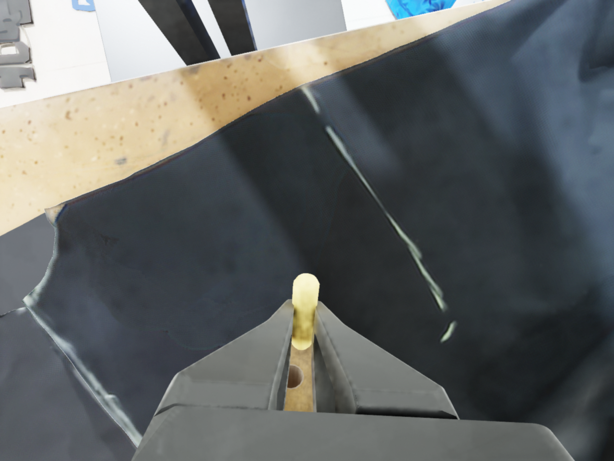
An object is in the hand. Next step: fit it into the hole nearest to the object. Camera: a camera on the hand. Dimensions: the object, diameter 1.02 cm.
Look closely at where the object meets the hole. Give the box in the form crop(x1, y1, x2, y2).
crop(220, 260, 350, 390)
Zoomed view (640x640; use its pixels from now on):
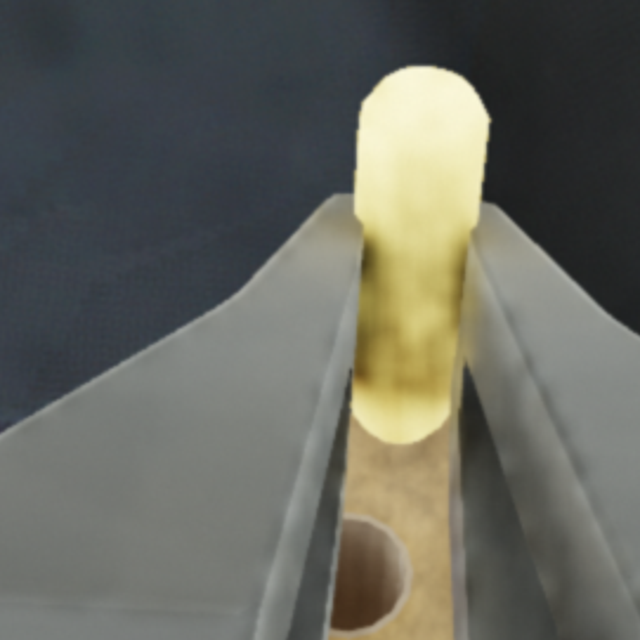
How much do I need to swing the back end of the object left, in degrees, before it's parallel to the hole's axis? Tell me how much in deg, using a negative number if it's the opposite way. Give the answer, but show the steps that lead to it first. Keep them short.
Leading end at [398, 415]
30 mm back along its center line: [419, 177]
If it were straight, that would be at [414, 178]
The difference has a component of 4.5 px right
At about 12.24 px/mm, that's 4.5 / 12.24 = 0.4 mm
Its back end leans asin(0.4 / 30) = 1° that way, so its leading end points left
Final answer: +1
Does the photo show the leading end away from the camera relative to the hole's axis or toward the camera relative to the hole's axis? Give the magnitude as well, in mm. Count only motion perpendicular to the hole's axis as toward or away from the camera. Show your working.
Leading end at [398, 415], hole at [346, 573]
Gap along the axis ≈ 14.6 mm
Pushed straight in, it lands at [392, 512]
Its miss has a component of 63.1 px away from the camera
Scale that way ≈ 9.68 px/mm
Offset = 63.1 / 9.68 = 6.5 mm
Final answer: Away, 6.5 mm
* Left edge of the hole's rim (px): [286, 570]
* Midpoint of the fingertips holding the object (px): [408, 261]
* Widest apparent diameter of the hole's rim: 120 px
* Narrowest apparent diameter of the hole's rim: 111 px
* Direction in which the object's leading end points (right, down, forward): [-0.07, 0.85, 0.52]
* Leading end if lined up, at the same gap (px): [350, 475]
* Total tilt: 1 deg
